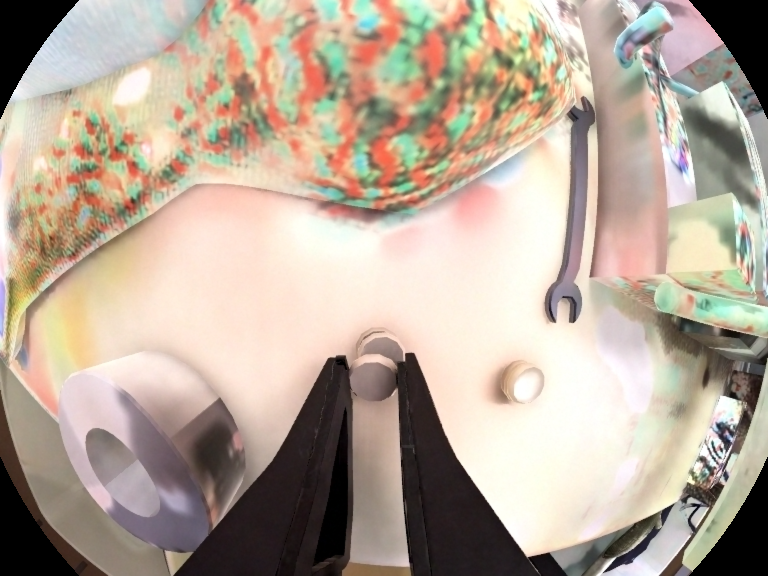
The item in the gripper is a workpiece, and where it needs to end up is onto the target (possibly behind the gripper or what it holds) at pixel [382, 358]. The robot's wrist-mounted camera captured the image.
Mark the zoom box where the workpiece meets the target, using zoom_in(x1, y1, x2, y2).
zoom_in(280, 290, 420, 430)
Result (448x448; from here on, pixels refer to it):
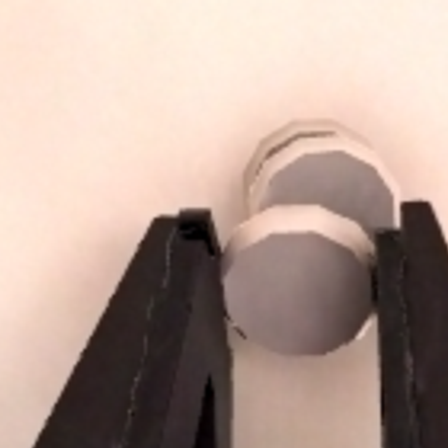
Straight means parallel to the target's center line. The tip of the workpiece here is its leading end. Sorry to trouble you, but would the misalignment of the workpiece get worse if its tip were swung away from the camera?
No
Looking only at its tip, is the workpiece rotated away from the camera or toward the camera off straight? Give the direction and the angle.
Toward the camera, 11°
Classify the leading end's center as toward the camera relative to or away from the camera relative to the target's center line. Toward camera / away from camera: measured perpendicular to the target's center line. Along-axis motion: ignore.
Away
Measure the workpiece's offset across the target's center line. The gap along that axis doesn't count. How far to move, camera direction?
3.7 mm toward the camera.
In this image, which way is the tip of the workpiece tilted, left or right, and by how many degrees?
Right, 9 degrees
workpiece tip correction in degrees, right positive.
-9
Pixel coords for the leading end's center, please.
(301, 273)
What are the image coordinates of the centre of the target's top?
(327, 217)
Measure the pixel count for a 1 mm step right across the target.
9.8
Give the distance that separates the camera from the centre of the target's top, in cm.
9.5 cm
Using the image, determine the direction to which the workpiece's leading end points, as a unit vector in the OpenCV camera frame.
[0.02, -0.22, 0.98]
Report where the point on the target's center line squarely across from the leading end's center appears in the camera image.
(331, 228)
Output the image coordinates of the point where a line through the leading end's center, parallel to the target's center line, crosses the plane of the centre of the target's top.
(298, 260)
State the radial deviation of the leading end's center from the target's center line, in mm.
5.4 mm
